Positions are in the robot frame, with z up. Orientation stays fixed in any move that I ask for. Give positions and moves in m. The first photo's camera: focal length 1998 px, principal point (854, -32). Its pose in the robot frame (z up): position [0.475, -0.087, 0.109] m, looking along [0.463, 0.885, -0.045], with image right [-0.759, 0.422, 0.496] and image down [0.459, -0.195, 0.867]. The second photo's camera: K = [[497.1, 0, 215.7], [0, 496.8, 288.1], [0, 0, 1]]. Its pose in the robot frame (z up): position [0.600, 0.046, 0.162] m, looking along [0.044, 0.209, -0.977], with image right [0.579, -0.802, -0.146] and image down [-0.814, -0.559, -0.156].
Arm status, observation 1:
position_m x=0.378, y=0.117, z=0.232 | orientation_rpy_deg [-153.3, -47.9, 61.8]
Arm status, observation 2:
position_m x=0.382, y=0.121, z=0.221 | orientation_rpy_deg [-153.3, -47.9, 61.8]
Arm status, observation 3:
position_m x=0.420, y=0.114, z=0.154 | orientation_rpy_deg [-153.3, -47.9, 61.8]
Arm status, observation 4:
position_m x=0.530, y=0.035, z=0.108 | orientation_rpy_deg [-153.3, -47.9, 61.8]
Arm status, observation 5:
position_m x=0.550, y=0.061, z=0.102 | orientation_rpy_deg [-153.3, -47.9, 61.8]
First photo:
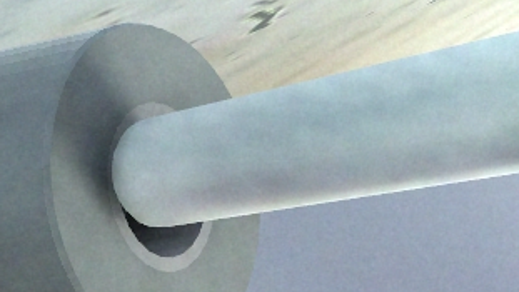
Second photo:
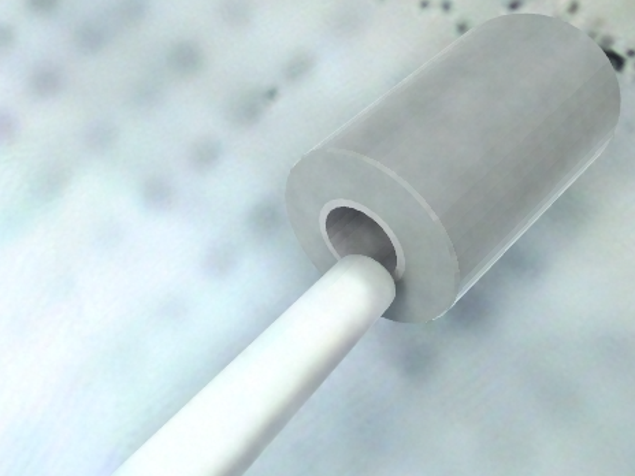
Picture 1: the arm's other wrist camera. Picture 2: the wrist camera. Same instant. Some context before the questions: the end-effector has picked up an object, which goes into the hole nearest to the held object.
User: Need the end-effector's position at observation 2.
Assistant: x=0.382, y=0.121, z=0.221
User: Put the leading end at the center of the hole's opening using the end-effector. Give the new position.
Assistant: x=0.553, y=0.065, z=0.103
